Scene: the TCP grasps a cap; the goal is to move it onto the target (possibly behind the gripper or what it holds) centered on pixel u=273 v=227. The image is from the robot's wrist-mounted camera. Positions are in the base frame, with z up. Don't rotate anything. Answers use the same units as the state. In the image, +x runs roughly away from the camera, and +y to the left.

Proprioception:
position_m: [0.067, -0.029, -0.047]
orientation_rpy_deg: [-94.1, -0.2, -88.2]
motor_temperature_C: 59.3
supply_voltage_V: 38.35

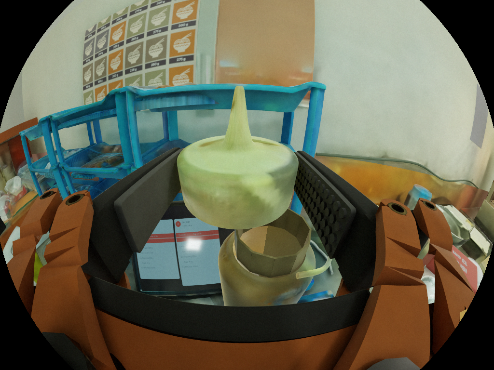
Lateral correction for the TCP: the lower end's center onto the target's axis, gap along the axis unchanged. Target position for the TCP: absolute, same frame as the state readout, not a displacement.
[0.072, -0.056, -0.047]
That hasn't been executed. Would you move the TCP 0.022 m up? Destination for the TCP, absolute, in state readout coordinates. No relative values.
[0.067, -0.029, -0.025]
